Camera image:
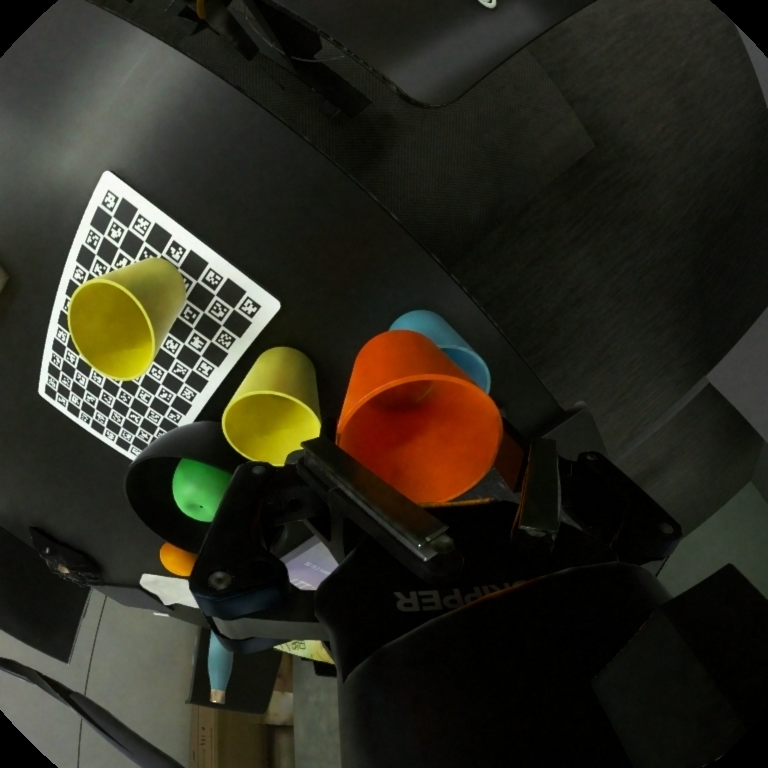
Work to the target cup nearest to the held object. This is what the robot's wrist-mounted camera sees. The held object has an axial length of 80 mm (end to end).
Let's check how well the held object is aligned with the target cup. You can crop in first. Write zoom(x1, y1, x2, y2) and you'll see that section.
zoom(230, 160, 590, 520)
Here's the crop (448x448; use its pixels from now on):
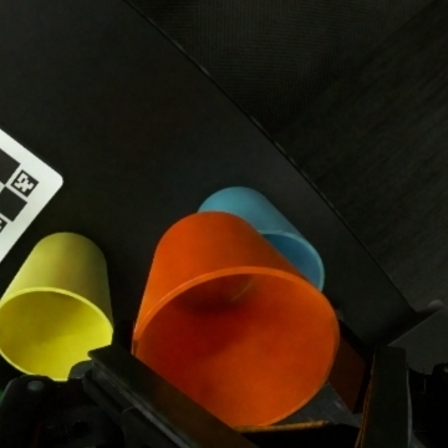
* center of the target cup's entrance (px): (259, 290)
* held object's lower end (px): (210, 262)
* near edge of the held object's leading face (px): (192, 213)
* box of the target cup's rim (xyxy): [195, 234, 319, 336]
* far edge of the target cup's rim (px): (271, 333)
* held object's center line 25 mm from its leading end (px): (216, 286)
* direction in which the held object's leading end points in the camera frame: [-0.09, -0.48, 0.87]
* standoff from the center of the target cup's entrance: 5.2 mm
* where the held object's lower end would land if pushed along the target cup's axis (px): (208, 257)
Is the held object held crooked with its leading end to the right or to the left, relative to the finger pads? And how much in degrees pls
0°
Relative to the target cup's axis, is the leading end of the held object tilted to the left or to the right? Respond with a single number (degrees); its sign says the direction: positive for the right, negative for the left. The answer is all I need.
-2
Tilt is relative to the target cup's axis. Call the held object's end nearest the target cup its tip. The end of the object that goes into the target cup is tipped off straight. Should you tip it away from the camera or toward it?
toward
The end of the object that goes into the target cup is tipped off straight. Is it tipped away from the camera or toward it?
away
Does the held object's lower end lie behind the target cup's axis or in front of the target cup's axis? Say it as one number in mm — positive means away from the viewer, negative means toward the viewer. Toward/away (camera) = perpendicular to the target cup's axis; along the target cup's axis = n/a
-31.7
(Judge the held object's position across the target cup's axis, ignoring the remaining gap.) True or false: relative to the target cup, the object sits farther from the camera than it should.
False
